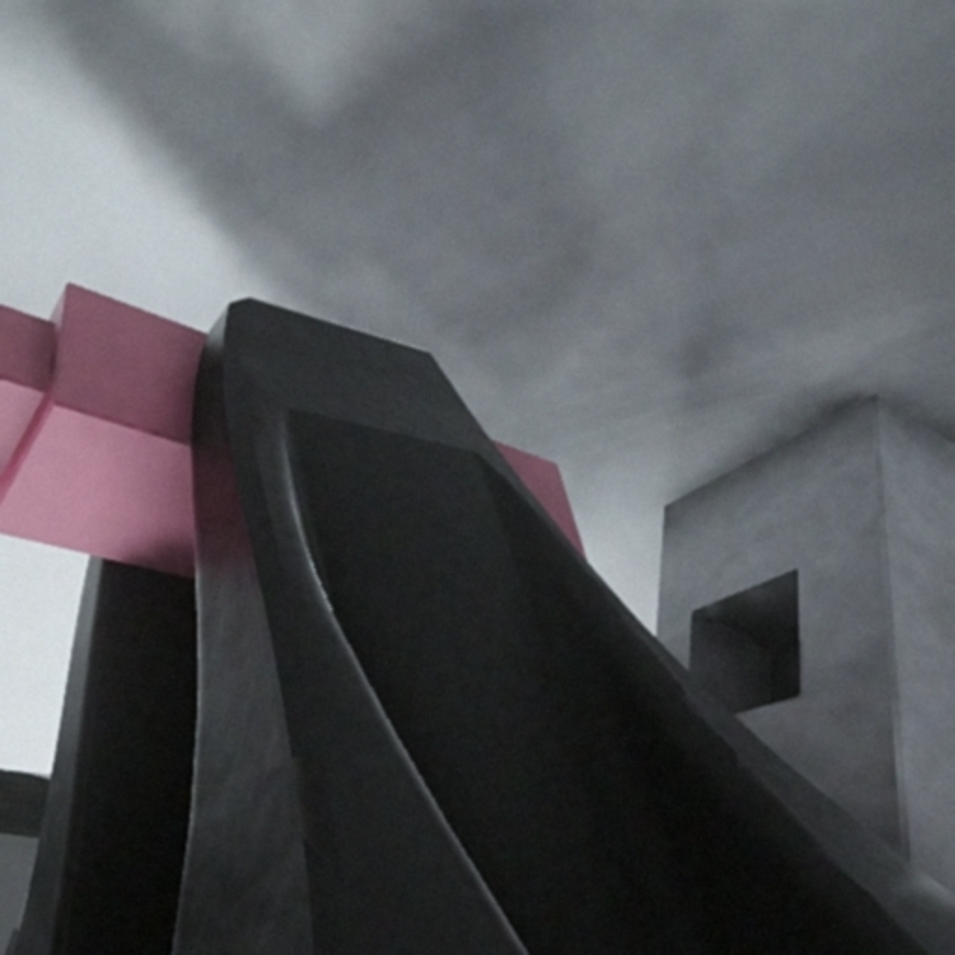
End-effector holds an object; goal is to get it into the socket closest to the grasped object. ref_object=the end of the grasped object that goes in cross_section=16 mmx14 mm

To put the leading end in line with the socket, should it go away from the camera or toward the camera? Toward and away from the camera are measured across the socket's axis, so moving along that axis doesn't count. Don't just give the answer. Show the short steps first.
Leading end at (527, 556), socket at (740, 649)
Gap along the axis ≈ 25.8 mm
Pushed straight in, it lands at (705, 638)
Its miss has a component of 37.2 px away from the camera
Scale that way ≈ 5.72 px/mm
Offset = 37.2 / 5.72 = 6.5 mm
Final answer: toward
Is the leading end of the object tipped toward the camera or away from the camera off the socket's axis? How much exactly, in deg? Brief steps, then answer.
If it were straight, the object would be seen about 63° from end-on
It's seen about 53° from end-on
Its back end leans 63 - 53 = 10° toward the camera, so its leading end points away from the camera
Final answer: 10° away
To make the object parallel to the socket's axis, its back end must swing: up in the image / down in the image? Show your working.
Leading end at (527, 556)
50 mm back along its center line: (50, 413)
If it were straight, that would be at (68, 345)
The difference has a component of 65.9 px down in the image
At about 11.87 px/mm, that's 65.9 / 11.87 = 5.6 mm
Its back end leans asin(5.6 / 50) = 6° that way, so its leading end points up in the image
Final answer: up
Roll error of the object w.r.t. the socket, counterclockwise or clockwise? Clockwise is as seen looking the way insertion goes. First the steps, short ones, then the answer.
Across its leading end, its midline runs from (484, 596) to (574, 512)
Matched to the socket, that would run from (482, 577) to (577, 532)
So it's rolled about 18° counterclockwise
Final answer: counterclockwise
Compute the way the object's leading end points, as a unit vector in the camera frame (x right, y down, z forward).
[0.80, 0.27, 0.54]
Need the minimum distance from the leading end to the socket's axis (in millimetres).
6.5
